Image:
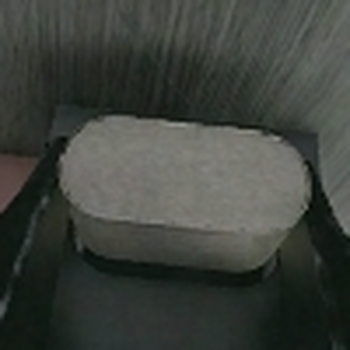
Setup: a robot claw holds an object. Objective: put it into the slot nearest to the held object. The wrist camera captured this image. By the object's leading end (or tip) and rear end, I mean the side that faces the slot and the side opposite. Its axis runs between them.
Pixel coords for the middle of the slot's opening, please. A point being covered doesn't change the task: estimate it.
[177, 234]
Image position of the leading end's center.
[177, 220]
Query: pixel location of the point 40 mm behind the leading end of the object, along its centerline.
[184, 175]
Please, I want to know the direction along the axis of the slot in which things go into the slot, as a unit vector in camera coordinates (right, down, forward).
[-0.07, 0.59, 0.81]
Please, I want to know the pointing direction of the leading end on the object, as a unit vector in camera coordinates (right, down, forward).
[-0.05, 0.53, 0.85]
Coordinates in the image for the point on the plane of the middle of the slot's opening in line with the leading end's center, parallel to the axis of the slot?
[175, 228]
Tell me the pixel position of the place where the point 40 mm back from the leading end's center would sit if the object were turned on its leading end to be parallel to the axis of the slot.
[185, 165]
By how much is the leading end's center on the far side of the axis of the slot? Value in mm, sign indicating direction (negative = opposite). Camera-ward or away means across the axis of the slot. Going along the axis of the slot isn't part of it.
2.0
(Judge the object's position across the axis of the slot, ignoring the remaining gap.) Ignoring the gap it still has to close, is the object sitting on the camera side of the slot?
No
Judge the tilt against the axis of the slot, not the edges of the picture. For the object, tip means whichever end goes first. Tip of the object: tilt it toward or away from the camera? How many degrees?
Toward, 4.2°
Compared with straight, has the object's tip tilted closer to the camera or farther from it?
Farther from the camera.
